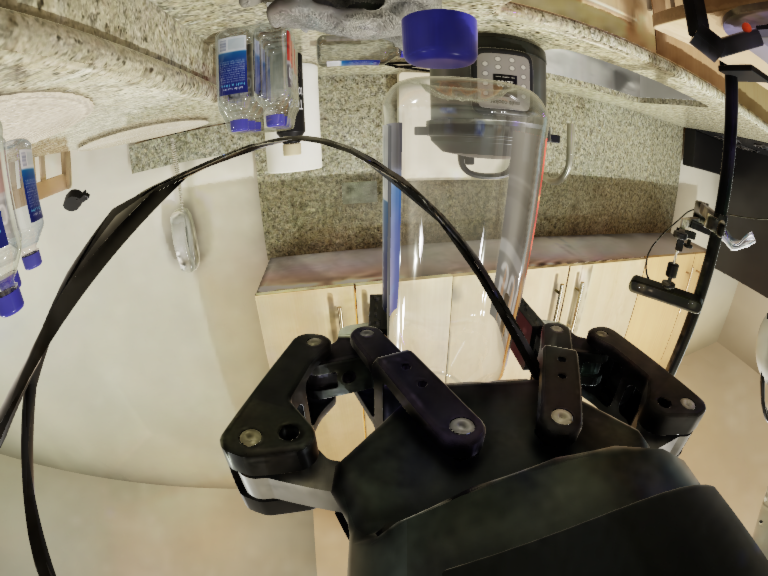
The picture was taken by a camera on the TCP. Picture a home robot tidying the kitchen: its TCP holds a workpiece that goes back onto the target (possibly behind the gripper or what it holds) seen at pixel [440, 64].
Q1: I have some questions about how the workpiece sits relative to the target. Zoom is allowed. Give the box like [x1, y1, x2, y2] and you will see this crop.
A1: [320, 10, 640, 330]
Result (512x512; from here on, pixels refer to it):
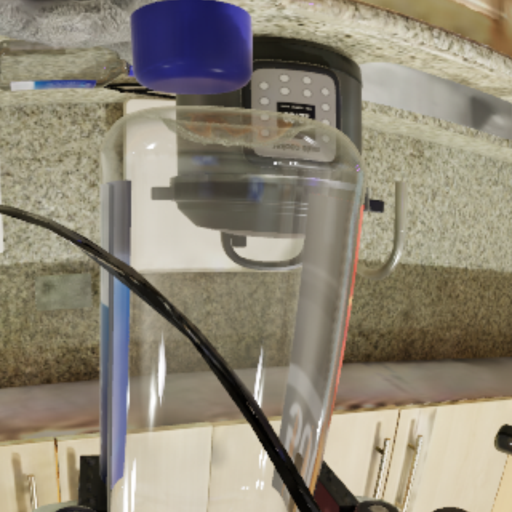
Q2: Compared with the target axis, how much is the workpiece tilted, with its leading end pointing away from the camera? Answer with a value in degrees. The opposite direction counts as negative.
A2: -4
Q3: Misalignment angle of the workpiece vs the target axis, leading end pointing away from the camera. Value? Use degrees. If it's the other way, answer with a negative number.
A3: -4
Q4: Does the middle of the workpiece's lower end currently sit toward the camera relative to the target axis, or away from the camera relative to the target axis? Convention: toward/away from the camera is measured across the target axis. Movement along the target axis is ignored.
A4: toward
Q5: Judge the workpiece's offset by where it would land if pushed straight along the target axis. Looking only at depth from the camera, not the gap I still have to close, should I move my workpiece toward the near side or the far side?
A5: Toward the far side.
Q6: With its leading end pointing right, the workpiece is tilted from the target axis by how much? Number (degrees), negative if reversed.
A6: 3
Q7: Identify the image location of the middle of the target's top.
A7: [193, 86]
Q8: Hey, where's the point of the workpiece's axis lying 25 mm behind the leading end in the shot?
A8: [226, 214]
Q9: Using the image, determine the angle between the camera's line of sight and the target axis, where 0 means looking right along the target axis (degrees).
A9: 78
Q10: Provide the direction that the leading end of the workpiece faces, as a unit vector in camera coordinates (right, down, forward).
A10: [0.00, -0.88, -0.48]
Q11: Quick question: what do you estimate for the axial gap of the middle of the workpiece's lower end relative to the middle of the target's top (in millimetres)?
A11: 9.3
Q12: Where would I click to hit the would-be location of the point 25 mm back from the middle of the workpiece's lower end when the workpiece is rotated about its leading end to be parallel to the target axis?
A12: [231, 214]
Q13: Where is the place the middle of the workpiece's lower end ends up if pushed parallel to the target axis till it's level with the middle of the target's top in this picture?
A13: [229, 81]
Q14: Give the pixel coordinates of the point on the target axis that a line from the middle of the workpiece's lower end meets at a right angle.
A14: [194, 120]
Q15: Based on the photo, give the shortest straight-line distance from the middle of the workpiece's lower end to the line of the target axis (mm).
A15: 11.7
